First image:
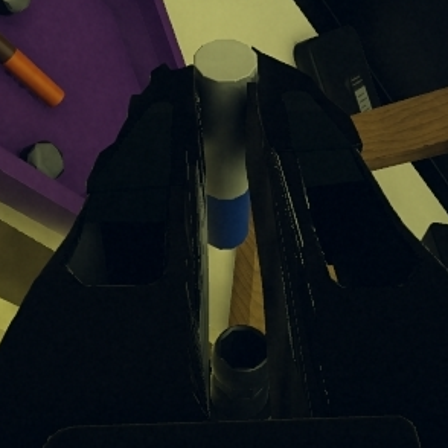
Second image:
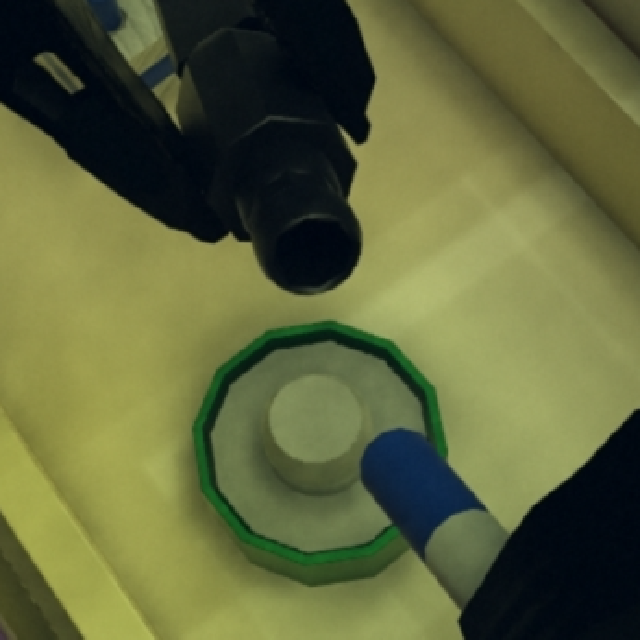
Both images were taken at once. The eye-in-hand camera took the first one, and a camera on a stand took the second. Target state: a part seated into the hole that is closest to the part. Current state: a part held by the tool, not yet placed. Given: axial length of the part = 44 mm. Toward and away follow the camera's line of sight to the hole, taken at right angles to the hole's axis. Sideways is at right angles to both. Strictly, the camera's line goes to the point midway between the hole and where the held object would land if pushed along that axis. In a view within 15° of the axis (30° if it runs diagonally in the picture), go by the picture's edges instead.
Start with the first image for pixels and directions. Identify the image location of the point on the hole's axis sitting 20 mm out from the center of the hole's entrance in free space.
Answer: (246, 290)
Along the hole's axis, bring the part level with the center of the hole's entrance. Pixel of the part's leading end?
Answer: (222, 339)
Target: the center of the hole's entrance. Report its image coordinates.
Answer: (242, 347)
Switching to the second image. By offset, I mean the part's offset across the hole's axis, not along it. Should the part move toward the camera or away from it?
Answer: toward
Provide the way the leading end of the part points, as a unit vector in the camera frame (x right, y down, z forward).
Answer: [-0.32, -0.43, 0.85]
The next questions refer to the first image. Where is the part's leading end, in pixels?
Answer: (225, 232)
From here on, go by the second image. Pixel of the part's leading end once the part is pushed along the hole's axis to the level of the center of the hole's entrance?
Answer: (318, 287)
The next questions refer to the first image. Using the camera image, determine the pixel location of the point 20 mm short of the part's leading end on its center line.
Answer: (225, 167)
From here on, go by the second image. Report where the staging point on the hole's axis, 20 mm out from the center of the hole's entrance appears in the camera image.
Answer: (353, 345)
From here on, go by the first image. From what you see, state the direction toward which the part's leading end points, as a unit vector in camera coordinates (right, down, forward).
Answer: [-0.03, 0.59, 0.80]
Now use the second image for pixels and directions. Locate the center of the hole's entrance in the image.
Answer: (313, 256)
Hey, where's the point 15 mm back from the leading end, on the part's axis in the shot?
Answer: (454, 534)
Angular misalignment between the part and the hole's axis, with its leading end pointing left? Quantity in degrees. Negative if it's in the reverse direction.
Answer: +11
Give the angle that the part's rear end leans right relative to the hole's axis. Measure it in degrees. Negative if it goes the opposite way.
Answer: +11
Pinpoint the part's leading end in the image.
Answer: (391, 457)
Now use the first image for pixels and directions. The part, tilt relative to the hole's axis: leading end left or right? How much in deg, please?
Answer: 1° right
